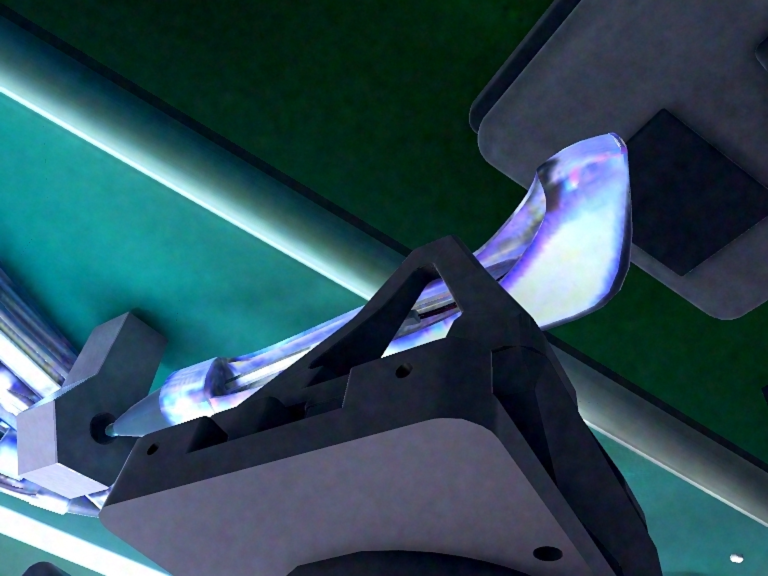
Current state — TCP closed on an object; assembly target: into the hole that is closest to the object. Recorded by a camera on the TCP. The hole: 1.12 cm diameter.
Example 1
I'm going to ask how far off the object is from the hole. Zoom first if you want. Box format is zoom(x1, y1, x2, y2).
zoom(80, 370, 180, 470)
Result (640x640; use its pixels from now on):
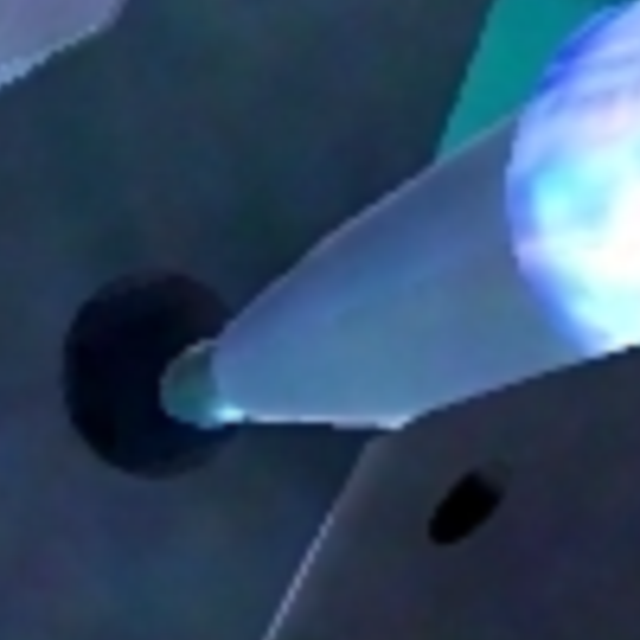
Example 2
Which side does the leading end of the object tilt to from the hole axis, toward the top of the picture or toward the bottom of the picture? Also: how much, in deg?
2° down
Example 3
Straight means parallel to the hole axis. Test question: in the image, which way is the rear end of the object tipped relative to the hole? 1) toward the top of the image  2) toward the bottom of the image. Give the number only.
1
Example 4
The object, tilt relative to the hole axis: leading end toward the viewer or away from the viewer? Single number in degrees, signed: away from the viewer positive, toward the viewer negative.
-8
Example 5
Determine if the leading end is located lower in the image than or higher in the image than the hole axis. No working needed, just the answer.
Lower
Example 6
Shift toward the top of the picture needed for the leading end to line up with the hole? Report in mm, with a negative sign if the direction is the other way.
2
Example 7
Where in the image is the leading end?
(179, 396)
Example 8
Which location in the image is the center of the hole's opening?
(158, 373)
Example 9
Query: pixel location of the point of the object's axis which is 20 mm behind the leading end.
(456, 287)
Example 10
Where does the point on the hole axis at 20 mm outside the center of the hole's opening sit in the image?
(397, 292)
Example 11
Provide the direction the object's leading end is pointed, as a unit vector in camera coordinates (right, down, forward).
[-0.87, 0.36, 0.33]
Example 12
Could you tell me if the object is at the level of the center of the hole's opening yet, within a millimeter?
Yes
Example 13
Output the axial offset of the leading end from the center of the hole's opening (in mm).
1
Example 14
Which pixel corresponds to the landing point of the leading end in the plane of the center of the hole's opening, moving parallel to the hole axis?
(168, 399)
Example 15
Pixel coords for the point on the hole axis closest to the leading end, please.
(169, 369)
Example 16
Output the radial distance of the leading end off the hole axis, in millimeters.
2
